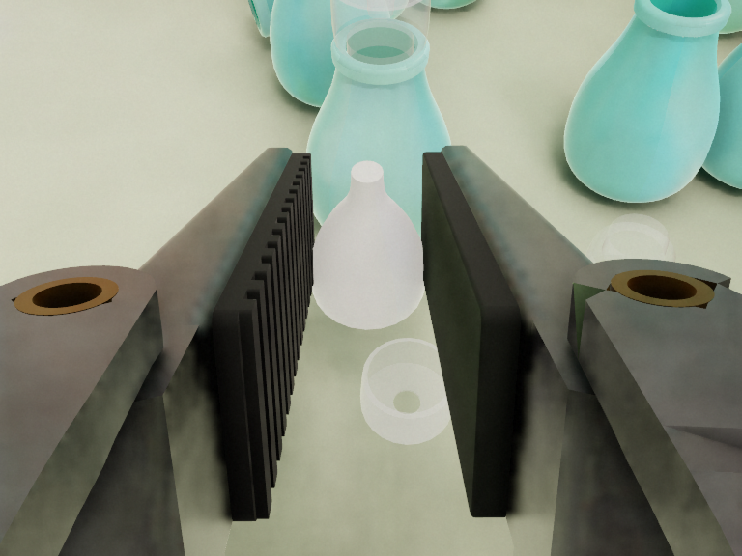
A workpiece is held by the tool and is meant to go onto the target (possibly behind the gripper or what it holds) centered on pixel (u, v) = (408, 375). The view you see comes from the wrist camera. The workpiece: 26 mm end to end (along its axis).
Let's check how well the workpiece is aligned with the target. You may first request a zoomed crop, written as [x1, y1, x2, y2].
[110, 70, 550, 510]
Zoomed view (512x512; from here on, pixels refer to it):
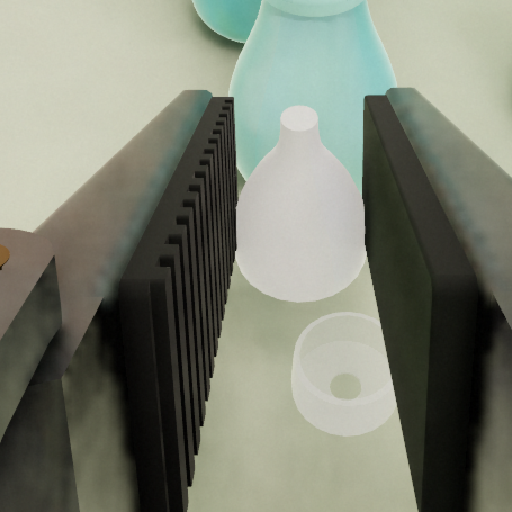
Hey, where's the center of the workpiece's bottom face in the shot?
(300, 248)
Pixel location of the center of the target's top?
(348, 355)
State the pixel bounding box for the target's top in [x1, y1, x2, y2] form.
[293, 310, 402, 405]
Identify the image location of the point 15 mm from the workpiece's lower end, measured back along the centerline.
(300, 178)
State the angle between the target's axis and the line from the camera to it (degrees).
31
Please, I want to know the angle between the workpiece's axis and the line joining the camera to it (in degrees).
38
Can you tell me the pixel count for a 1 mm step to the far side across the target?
4.9
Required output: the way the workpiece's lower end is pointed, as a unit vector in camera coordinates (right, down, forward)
[0.00, 0.62, 0.78]
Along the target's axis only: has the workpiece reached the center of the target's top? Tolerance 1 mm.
No
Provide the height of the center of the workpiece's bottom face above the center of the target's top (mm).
29.0
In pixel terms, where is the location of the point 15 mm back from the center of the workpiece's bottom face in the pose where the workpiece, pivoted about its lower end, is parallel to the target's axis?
(300, 177)
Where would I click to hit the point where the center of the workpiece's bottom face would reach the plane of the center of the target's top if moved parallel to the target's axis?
(301, 351)
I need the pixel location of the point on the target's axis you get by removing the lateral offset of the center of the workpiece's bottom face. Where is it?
(356, 252)
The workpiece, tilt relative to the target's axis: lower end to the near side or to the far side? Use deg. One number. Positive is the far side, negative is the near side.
1
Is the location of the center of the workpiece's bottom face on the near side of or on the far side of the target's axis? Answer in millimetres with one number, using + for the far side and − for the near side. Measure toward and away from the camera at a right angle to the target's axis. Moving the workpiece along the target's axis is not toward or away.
0.5
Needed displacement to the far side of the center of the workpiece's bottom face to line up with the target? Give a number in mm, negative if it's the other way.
-0.5
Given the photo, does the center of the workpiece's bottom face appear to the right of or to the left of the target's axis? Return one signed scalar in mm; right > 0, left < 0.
-8.2
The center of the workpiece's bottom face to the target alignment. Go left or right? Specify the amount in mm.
8.2 mm right
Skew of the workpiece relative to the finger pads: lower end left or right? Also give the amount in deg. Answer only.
0°
